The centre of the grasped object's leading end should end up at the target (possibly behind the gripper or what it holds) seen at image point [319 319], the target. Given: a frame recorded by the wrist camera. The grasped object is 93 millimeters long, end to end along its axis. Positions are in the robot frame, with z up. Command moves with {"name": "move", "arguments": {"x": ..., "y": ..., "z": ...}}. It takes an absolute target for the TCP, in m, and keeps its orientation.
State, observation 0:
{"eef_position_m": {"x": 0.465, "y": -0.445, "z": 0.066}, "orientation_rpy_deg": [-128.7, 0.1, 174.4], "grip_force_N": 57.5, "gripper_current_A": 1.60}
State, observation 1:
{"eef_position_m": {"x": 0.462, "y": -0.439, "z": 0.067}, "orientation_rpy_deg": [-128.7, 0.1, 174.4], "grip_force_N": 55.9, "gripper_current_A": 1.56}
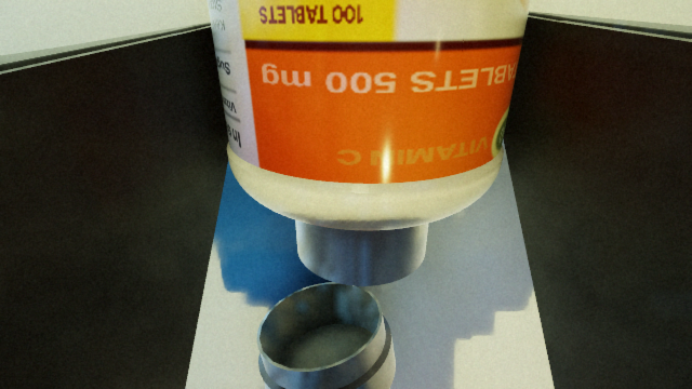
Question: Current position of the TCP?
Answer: {"x": 0.462, "y": -0.439, "z": 0.067}
